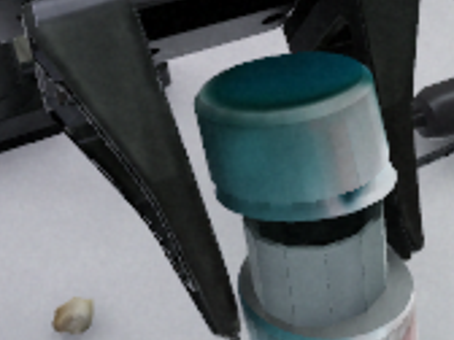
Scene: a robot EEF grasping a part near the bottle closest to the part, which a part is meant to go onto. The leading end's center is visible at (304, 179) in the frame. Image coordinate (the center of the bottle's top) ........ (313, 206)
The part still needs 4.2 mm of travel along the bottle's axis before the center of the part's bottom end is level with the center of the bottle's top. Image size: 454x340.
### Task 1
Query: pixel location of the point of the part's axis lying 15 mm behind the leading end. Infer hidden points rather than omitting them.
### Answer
(293, 116)

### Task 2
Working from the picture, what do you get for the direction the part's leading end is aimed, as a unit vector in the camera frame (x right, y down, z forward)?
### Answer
[0.13, 0.95, 0.30]

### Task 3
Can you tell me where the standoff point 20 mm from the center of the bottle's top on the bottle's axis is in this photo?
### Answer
(304, 126)

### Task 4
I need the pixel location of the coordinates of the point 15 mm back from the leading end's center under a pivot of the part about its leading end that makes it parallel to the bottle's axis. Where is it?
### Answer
(297, 120)

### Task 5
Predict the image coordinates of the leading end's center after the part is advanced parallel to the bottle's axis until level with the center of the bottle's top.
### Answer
(305, 195)

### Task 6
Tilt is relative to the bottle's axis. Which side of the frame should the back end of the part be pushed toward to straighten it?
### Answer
Right

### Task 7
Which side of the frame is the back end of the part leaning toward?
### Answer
Left

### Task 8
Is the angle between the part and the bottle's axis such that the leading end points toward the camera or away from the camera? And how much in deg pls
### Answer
9 degrees toward

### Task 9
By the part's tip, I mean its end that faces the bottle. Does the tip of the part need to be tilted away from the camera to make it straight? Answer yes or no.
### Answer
yes

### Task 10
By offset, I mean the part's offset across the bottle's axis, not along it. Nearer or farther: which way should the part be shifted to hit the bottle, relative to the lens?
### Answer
Nearer

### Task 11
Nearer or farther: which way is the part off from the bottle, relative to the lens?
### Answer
Farther
